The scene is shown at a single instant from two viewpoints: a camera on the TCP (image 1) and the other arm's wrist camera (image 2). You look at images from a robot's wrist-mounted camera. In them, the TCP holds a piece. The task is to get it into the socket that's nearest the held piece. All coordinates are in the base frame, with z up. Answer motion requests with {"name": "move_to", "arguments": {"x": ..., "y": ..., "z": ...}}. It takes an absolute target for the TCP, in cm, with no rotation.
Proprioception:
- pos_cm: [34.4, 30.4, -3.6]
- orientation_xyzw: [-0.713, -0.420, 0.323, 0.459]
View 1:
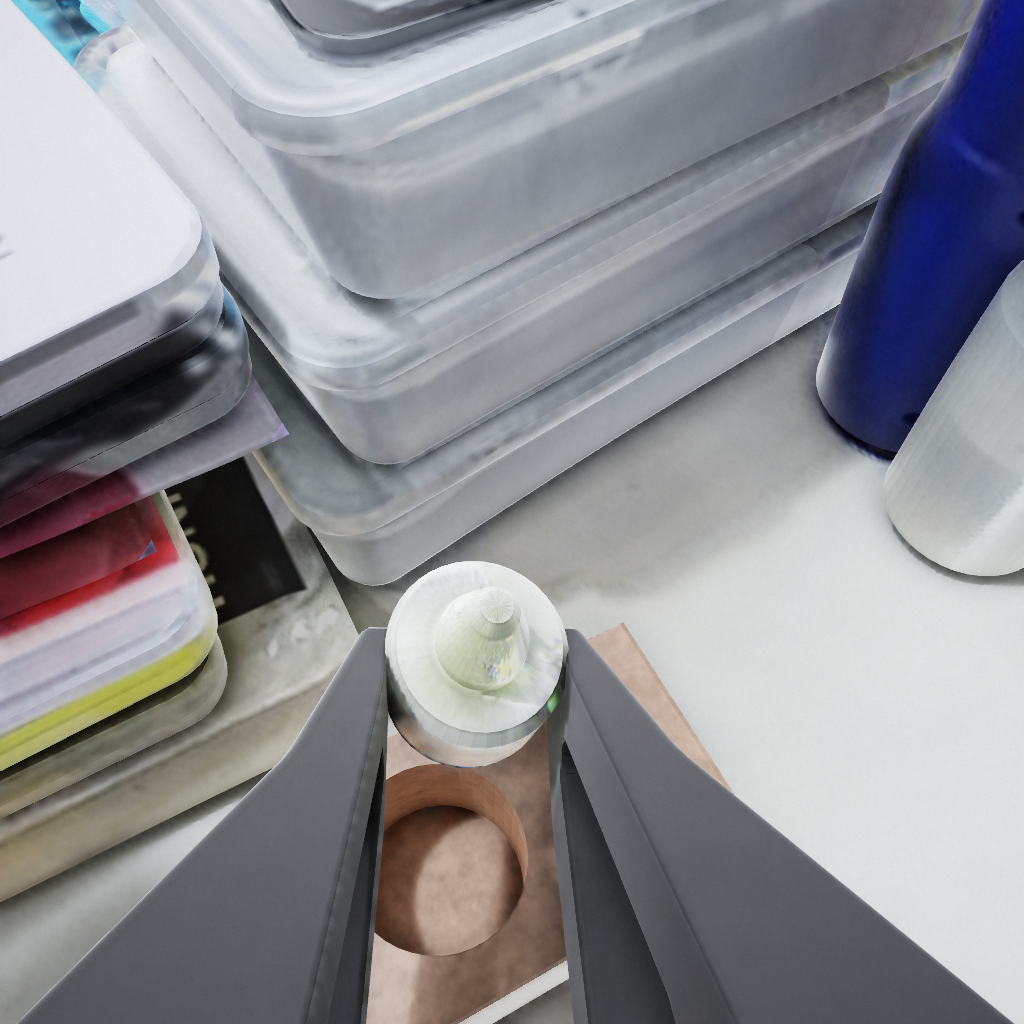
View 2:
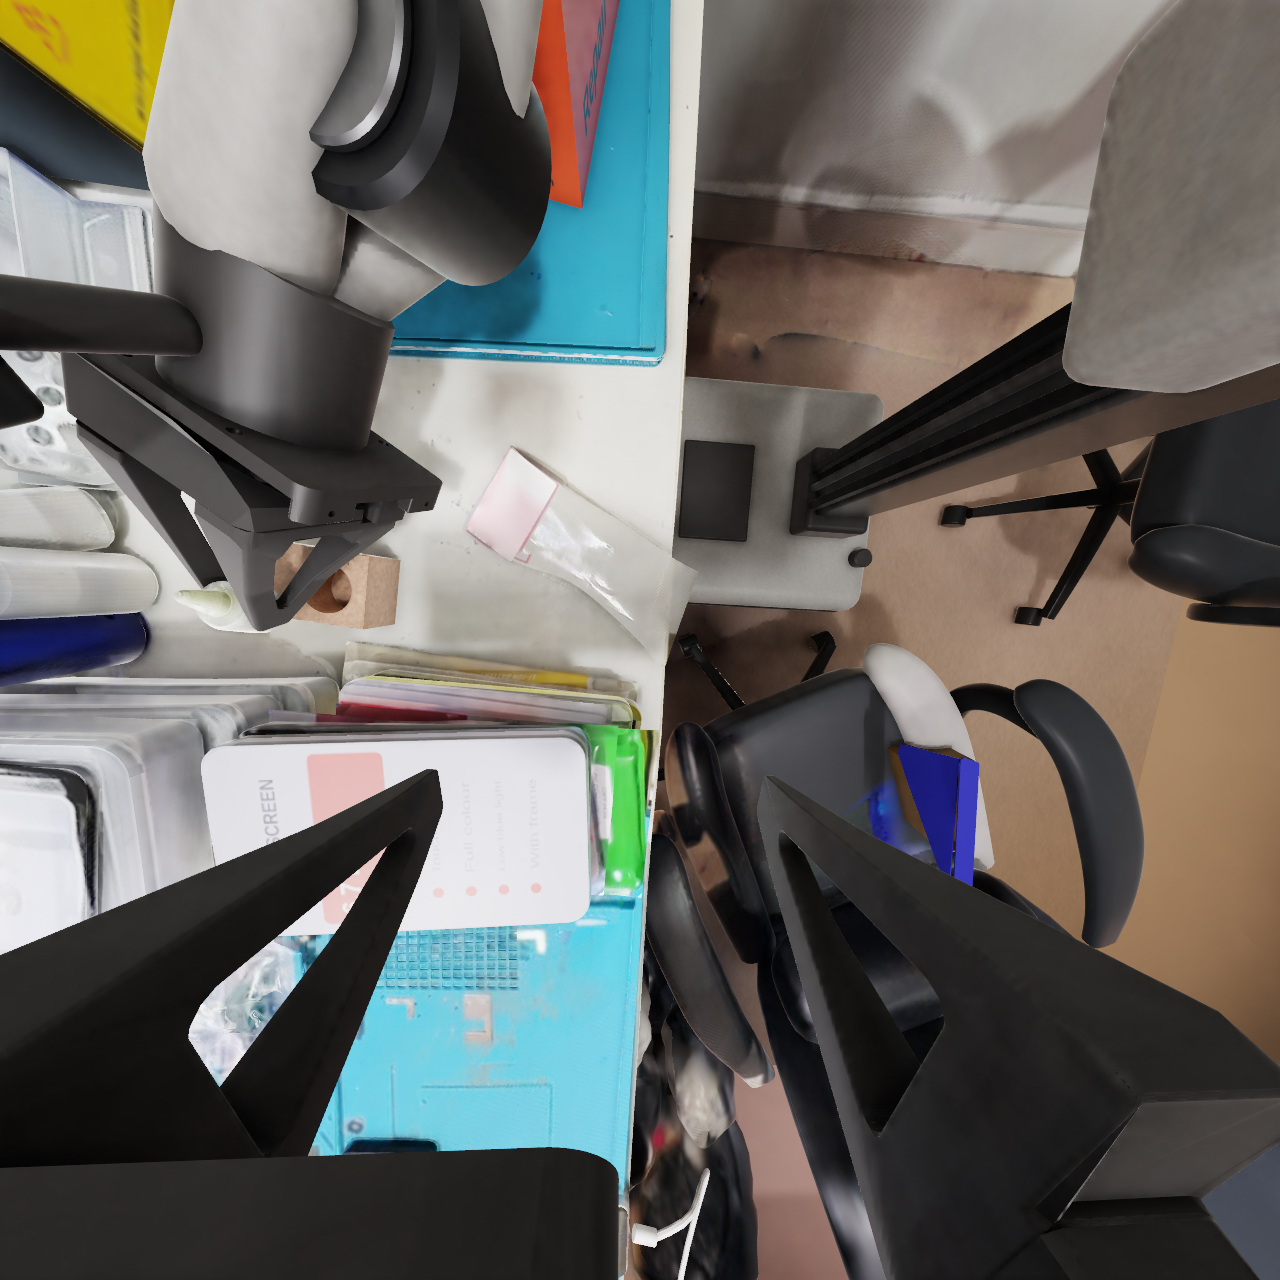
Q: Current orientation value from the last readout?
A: [-0.713, -0.420, 0.323, 0.459]
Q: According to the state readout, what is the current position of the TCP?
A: [34.4, 30.4, -3.6]
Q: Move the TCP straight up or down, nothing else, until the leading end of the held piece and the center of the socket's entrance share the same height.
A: {"name": "move_to", "arguments": {"x": 34.4, "y": 30.4, "z": -6.1}}
